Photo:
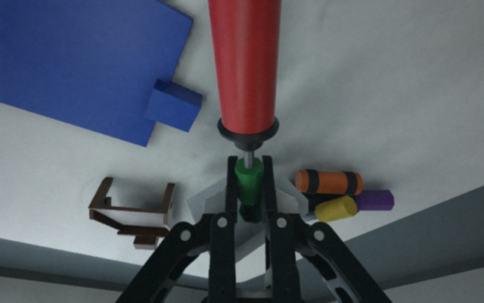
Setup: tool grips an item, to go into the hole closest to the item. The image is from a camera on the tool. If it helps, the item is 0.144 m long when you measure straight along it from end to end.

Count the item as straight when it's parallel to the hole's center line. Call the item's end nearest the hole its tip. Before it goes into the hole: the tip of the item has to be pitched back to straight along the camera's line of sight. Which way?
Away from the lens
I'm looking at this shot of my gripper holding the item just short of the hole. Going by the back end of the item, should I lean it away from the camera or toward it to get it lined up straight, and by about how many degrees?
Toward the camera, 3°
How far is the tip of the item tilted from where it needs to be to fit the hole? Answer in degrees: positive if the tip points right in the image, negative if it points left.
-10°
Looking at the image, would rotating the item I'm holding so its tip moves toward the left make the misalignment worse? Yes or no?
Yes
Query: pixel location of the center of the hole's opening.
[254, 208]
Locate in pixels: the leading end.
[250, 195]
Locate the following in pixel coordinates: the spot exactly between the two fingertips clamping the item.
[249, 162]
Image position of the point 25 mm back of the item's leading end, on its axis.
[249, 168]
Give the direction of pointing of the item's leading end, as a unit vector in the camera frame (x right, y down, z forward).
[0.04, 0.76, 0.64]
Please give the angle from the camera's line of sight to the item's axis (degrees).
39°
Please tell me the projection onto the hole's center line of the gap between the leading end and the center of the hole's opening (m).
0.0164 m
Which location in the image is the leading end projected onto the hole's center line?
[250, 196]
